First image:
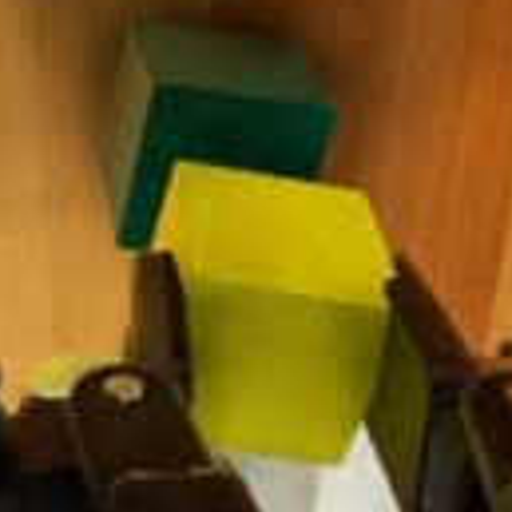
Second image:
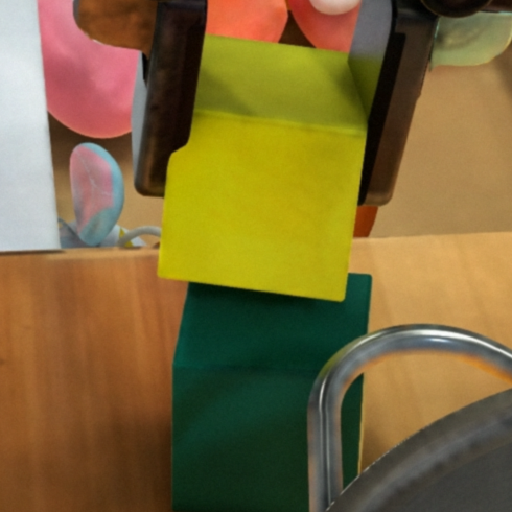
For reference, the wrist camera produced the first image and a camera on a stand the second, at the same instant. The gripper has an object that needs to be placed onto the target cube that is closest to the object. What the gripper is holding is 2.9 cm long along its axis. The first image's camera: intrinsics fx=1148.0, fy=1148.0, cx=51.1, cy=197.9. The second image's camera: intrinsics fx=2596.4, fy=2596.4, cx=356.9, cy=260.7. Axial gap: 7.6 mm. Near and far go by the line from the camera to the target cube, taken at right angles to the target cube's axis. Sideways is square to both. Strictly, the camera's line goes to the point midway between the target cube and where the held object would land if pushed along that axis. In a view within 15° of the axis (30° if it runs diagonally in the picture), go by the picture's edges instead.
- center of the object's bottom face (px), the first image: [244, 252]
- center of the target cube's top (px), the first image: [225, 181]
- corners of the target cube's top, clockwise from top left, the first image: [154, 83], [342, 109], [290, 271], [114, 250]
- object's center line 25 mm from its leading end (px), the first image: [267, 358]
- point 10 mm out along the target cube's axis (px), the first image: [239, 213]
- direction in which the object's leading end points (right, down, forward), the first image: [0.02, -0.54, 0.84]
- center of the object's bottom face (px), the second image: [258, 247]
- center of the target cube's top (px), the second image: [275, 316]
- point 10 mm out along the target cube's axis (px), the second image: [276, 263]
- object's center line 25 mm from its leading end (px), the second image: [275, 105]
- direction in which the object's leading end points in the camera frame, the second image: [-0.12, 0.87, 0.47]
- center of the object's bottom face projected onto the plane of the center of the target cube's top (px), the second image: [257, 287]
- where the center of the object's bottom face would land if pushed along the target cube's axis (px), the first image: [234, 227]

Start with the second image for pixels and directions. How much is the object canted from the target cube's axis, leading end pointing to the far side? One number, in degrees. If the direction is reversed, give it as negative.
-4

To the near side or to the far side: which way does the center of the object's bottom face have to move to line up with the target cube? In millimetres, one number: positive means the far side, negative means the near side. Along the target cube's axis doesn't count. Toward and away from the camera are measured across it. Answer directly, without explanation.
-8.1

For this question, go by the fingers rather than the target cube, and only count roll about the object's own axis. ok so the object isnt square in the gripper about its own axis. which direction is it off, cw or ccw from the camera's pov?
cw

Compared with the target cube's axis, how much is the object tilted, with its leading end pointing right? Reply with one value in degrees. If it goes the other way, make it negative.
-4

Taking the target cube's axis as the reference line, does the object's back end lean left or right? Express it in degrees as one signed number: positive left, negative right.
-4

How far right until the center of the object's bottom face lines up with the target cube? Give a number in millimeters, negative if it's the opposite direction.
2.9

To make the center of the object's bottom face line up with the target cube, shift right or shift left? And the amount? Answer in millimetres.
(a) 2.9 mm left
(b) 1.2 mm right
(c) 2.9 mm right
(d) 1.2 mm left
c
